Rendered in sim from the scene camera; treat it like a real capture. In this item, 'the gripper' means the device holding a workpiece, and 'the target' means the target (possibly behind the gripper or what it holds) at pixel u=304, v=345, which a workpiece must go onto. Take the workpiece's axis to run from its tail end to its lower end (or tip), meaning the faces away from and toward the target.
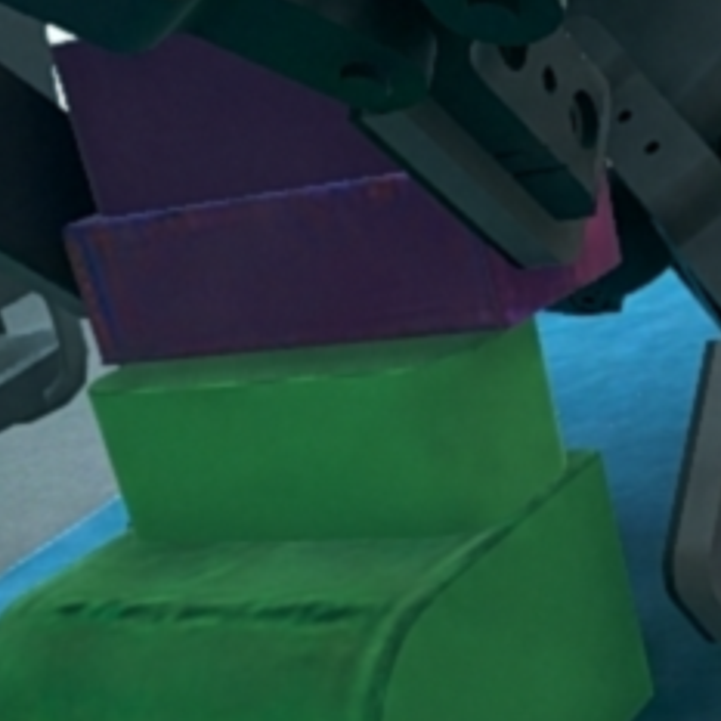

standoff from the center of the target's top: 0.0010 m
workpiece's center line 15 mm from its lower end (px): (329, 205)

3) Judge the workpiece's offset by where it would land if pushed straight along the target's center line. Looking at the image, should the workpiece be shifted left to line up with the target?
Yes

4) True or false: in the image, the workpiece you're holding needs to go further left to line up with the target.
True
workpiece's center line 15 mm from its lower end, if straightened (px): (330, 205)
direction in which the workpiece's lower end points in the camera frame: [0.21, 0.90, 0.38]
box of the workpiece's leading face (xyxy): [101, 262, 623, 371]

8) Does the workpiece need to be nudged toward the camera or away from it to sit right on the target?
Toward it

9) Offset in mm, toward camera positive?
-4.2 mm
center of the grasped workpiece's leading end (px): (359, 317)
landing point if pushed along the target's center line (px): (361, 325)
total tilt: 0.3°
